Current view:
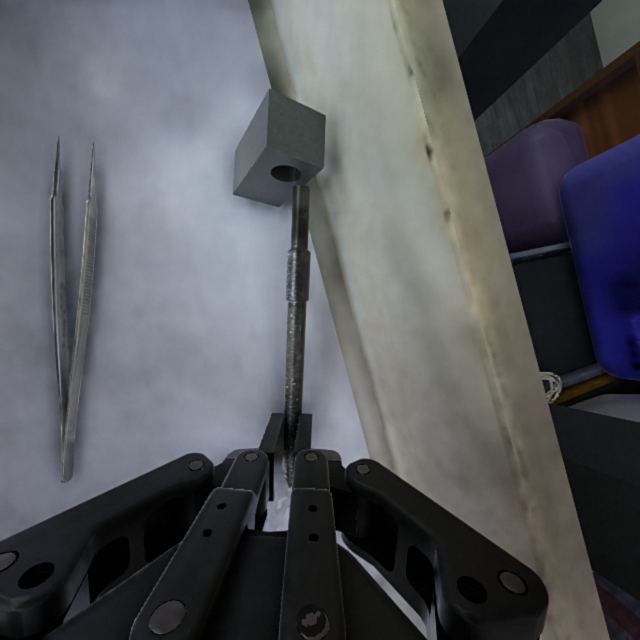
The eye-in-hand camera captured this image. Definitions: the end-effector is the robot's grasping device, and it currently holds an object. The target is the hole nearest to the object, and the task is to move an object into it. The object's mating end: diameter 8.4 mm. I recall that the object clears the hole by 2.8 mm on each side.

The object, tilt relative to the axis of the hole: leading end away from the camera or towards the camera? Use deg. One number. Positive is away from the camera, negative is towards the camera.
-8
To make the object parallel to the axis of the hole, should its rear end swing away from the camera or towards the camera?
Towards
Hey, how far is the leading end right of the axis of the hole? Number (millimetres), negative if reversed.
7.4
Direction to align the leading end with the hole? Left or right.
Left
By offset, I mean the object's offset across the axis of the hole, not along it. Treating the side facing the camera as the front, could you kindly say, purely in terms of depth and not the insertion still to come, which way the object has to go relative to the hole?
Toward the front
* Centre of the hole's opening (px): [286, 173]
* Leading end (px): [301, 187]
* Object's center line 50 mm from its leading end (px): [297, 293]
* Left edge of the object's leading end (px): [292, 187]
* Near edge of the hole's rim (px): [286, 165]
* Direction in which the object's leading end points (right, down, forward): [0.05, -1.00, -0.08]
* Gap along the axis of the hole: 2.9 mm
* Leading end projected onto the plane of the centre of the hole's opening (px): [301, 182]
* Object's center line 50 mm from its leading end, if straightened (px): [297, 291]
